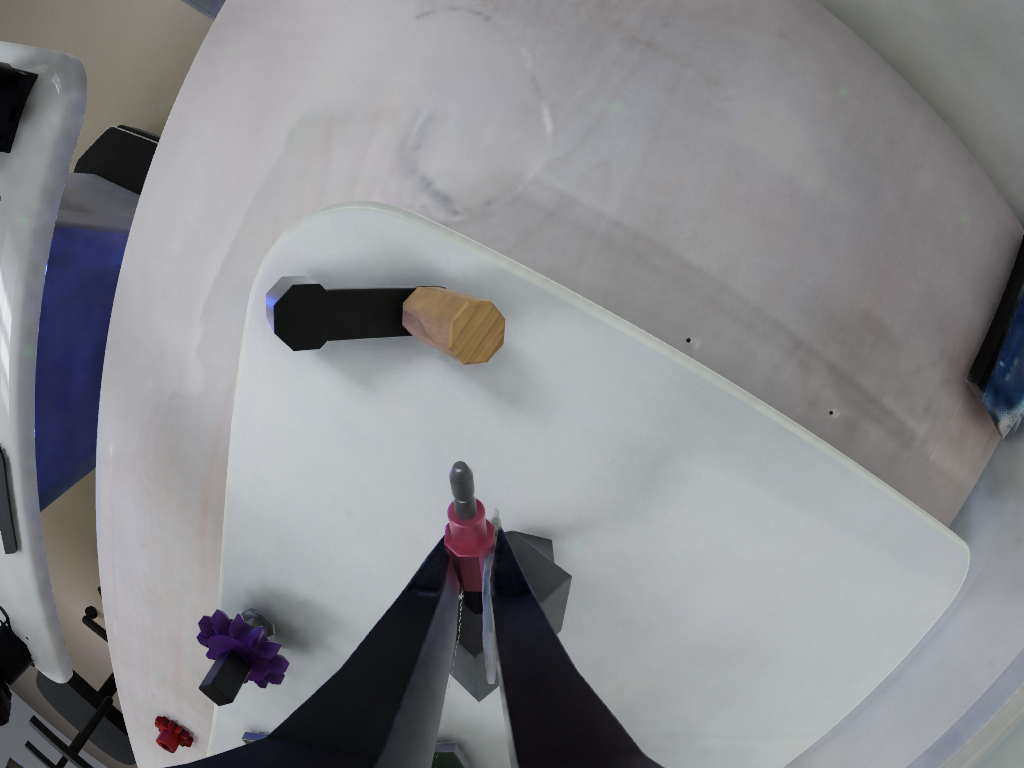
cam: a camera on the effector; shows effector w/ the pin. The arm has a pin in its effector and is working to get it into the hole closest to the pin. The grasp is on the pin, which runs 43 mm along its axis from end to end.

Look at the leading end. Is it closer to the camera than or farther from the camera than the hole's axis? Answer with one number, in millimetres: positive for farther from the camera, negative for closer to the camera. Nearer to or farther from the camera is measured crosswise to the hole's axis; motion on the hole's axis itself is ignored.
-3
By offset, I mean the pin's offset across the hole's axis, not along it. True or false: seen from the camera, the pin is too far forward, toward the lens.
True
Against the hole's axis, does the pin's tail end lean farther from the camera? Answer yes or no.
no
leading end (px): [475, 572]
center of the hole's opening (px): [485, 594]
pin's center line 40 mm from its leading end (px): [461, 476]
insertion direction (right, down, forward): [-0.02, 0.84, 0.54]
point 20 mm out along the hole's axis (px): [483, 548]
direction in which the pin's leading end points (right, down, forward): [0.00, 0.72, 0.70]
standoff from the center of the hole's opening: 14 mm
